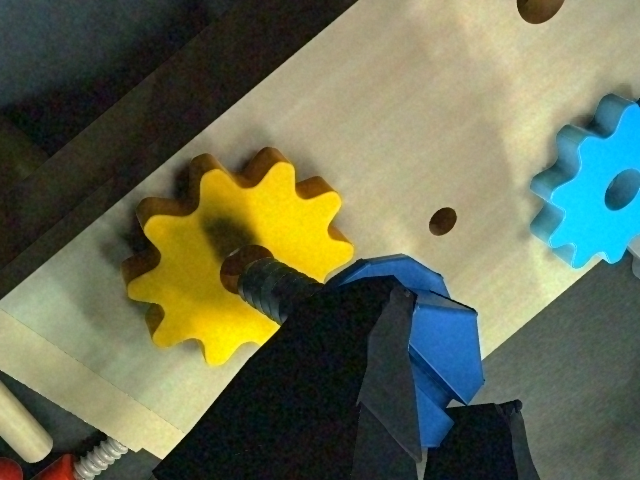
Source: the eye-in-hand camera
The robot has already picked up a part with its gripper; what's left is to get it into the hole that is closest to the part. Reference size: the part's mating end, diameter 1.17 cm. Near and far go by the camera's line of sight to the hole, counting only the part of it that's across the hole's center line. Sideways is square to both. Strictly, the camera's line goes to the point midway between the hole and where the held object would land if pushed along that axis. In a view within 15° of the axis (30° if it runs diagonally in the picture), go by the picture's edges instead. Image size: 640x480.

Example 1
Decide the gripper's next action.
Tilt the part's tail end 14° left and 9° away from the camera, pivoting on its leading end. Then slide it straight in.
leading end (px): (258, 282)
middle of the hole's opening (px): (248, 270)
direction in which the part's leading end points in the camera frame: [-0.53, -0.22, 0.82]
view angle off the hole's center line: 37°
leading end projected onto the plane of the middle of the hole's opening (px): (250, 270)
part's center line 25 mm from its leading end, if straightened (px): (299, 348)
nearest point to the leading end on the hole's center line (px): (255, 282)
